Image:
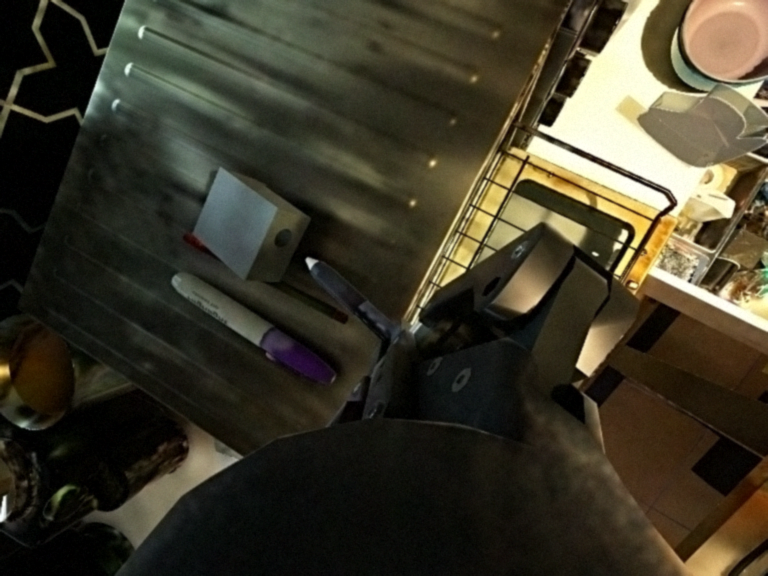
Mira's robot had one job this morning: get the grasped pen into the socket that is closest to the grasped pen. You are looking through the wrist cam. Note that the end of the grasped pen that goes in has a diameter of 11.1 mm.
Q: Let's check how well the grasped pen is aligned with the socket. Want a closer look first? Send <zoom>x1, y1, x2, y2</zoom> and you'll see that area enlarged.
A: <zoom>250, 190, 360, 300</zoom>
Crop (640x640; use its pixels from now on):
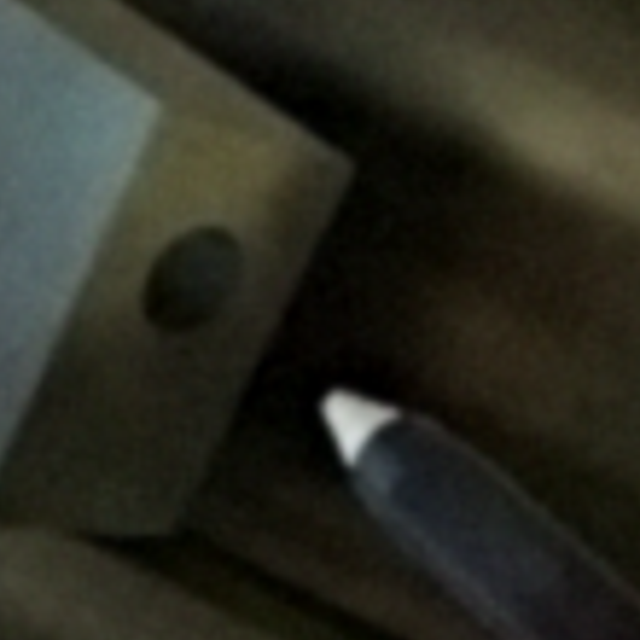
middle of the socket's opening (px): (192, 280)
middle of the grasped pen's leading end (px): (331, 400)
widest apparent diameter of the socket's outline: 122 px
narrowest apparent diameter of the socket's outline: 82 px
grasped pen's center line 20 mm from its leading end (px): (470, 526)
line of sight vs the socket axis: 49.8°
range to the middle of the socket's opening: 21.1 cm
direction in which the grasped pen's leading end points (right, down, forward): [-0.72, -0.61, 0.33]
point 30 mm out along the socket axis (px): (397, 437)
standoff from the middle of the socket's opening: 20.1 mm
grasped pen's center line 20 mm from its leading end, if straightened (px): (475, 510)
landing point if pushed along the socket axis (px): (198, 297)
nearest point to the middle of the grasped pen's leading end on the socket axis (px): (327, 383)
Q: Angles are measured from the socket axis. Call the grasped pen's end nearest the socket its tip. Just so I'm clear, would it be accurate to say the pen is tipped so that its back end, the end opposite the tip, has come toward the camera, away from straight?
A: No
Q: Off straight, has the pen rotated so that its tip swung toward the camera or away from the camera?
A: Toward the camera
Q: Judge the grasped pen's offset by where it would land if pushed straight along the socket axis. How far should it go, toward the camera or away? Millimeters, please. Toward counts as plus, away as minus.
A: +2.2 mm
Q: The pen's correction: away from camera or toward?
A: Toward the camera.
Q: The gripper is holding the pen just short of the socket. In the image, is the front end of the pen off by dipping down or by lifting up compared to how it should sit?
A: up
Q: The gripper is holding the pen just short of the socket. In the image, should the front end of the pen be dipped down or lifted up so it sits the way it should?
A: down
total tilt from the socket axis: 5.5°
